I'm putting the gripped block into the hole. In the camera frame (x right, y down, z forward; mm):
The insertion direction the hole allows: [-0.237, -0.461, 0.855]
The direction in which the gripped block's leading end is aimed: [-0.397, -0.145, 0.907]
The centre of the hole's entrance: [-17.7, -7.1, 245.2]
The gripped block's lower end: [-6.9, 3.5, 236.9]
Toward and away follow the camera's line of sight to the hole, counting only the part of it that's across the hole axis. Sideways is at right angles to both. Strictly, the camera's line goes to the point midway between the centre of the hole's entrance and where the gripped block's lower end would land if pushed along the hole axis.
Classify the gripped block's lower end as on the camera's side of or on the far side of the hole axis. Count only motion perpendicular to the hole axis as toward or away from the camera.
Far side
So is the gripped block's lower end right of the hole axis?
Yes
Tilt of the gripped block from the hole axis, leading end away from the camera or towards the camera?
Away
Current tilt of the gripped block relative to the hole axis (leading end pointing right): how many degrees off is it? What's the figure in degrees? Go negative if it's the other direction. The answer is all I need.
-15.5
